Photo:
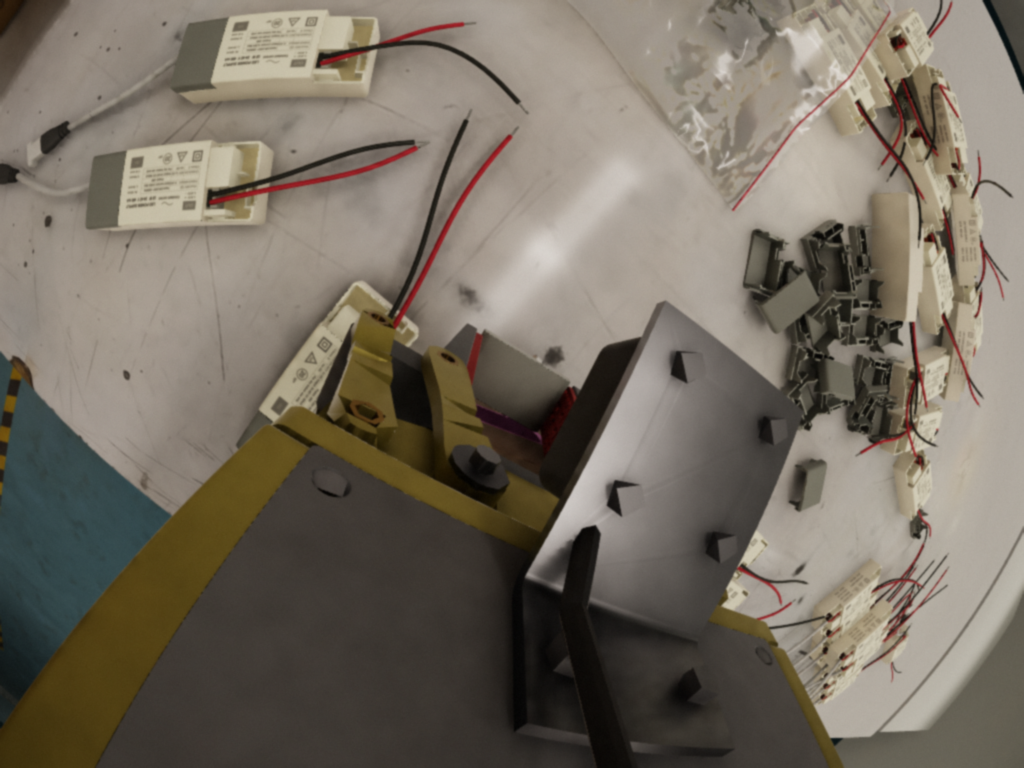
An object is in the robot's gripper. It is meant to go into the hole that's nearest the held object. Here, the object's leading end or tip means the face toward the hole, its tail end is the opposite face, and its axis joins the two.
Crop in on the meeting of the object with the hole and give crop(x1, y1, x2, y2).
crop(400, 330, 580, 510)
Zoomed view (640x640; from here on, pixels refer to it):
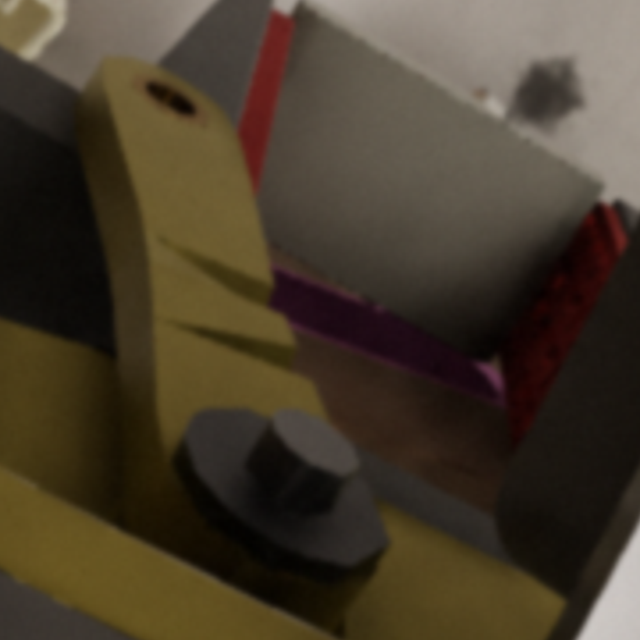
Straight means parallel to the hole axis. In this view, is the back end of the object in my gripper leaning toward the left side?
No
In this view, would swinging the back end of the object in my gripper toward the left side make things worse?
No
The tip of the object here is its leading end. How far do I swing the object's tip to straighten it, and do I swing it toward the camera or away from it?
3°, toward the camera
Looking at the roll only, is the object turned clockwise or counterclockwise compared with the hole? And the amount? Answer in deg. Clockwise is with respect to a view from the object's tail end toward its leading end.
clockwise, 10°
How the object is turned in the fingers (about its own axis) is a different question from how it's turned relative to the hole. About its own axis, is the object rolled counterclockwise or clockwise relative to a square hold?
clockwise
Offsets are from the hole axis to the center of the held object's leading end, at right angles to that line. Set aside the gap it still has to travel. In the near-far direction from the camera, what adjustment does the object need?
Move it farther from the camera.
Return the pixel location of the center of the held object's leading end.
(342, 263)
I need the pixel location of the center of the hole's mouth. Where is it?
(323, 310)
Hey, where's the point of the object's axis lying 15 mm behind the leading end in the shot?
(409, 155)
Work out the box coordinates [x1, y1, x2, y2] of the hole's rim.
[150, 227, 498, 399]
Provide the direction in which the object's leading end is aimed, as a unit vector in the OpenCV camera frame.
[-0.52, 0.83, 0.20]
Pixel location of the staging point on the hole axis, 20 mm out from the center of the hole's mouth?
(394, 159)
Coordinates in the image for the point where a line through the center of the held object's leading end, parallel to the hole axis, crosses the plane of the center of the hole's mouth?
(318, 314)
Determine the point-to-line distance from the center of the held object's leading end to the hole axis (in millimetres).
2.9 mm
